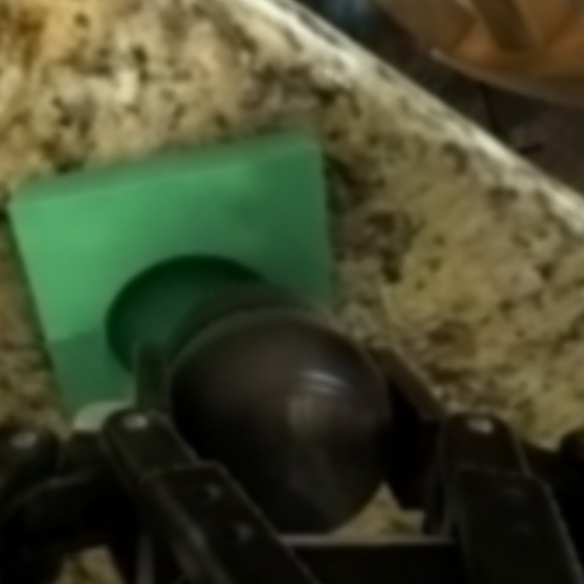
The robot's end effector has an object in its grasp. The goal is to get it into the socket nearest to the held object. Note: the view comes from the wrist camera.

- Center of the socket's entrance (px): [195, 344]
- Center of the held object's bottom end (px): [253, 367]
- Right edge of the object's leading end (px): [347, 348]
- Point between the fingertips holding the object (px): [259, 378]
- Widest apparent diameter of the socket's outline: 189 px
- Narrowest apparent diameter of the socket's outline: 167 px
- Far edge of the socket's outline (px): [213, 420]
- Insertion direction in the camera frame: [-0.02, -0.49, 0.87]
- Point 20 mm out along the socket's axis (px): [201, 381]
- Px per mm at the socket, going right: 3.6
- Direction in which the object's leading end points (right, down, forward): [-0.03, -0.48, 0.88]
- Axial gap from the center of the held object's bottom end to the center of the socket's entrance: 20.7 mm
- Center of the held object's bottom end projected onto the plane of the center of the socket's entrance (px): [243, 330]
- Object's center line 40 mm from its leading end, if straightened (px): [280, 467]
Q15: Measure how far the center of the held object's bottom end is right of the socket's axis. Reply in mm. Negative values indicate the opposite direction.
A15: 13.7
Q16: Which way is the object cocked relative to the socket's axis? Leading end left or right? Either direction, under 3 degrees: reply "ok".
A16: ok
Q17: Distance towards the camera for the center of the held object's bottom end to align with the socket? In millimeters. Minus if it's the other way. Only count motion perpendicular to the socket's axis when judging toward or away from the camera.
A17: -1.4
